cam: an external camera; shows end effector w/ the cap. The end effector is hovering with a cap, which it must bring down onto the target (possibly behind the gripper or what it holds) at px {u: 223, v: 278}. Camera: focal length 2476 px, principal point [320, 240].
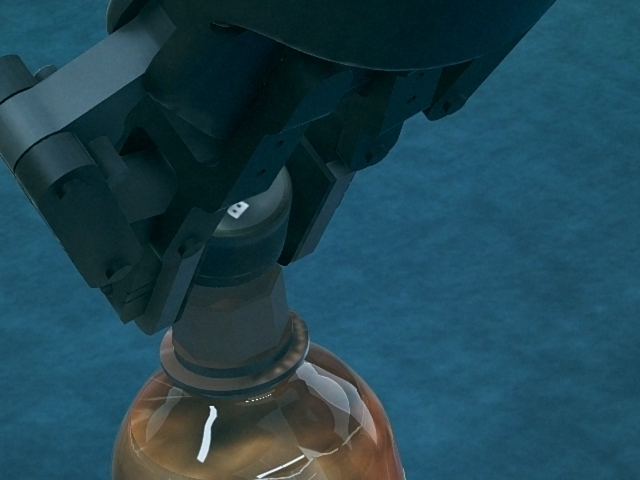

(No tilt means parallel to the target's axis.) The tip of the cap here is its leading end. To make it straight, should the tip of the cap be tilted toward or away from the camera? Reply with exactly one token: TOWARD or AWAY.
TOWARD

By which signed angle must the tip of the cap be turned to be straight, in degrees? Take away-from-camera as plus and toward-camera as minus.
-19°

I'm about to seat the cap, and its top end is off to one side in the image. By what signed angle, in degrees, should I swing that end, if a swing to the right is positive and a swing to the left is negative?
-12°

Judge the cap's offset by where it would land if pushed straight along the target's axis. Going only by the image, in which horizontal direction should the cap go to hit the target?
Rightward

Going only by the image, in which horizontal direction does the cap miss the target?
Leftward

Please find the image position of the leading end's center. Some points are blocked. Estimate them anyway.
[212, 230]

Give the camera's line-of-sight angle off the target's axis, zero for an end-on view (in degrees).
55°

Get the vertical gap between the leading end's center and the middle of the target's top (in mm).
12.5 mm

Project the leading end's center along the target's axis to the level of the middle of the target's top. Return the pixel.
[220, 279]
